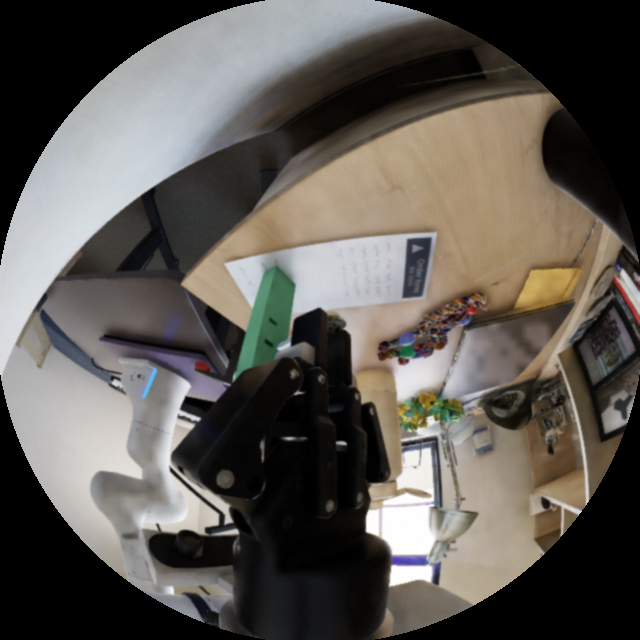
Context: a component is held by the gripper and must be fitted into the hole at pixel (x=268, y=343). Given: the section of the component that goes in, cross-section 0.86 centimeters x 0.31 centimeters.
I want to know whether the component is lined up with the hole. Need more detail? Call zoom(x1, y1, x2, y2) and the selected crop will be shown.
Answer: zoom(220, 310, 320, 410)
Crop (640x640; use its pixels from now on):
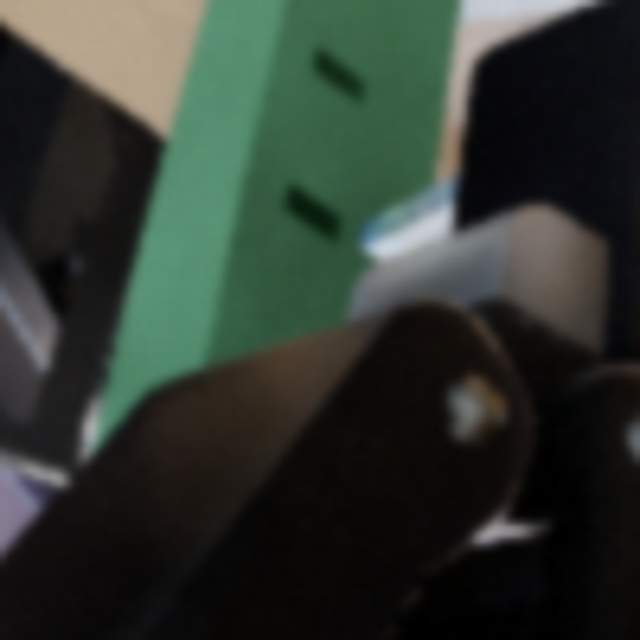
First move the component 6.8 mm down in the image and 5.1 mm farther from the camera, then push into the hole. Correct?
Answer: No. That move goes the wrong way. Tilt the component's rear end 6.4 degrees down in the image, pivoting on its leading end. Roll it 9.9 degrees clockwise, as seen from its rear end. Move the component 6.8 mm up in the image and 5.1 mm farther from the camera. Then slide it straight in.
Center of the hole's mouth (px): (313, 213)
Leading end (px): (386, 247)
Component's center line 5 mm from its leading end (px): (417, 231)
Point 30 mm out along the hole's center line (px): (503, 142)
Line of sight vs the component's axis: 52.3 degrees
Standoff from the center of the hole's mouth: 13.3 mm
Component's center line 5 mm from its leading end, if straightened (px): (418, 236)
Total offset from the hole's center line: 8.5 mm
